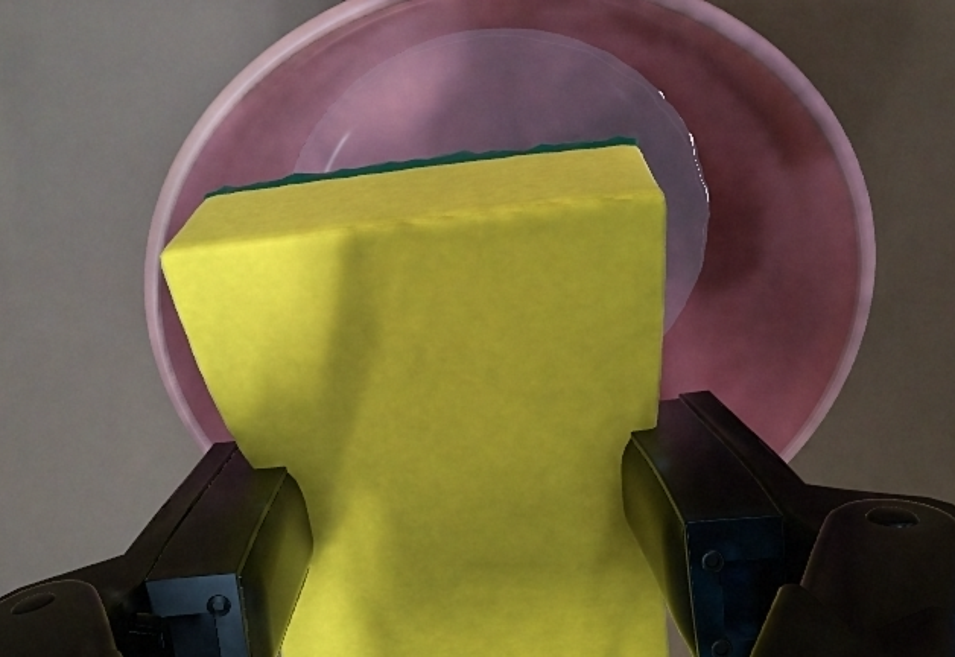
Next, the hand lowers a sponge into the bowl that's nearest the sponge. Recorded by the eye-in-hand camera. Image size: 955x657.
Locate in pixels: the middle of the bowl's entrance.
(504, 341)
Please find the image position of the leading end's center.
(453, 419)
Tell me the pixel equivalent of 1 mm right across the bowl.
5.2
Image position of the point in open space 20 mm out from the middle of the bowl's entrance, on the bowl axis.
(511, 404)
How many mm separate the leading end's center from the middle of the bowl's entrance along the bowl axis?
11 mm
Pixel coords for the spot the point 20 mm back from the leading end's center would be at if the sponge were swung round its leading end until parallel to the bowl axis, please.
(453, 492)
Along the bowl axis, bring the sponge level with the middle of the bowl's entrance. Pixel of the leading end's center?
(452, 384)
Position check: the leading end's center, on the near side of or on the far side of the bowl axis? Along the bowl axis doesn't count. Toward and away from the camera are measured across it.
far side
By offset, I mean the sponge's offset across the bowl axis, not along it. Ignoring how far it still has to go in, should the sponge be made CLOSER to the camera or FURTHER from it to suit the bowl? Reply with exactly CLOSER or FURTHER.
CLOSER
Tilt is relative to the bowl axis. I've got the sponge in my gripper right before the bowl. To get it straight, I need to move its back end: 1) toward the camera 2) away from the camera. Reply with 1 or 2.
2
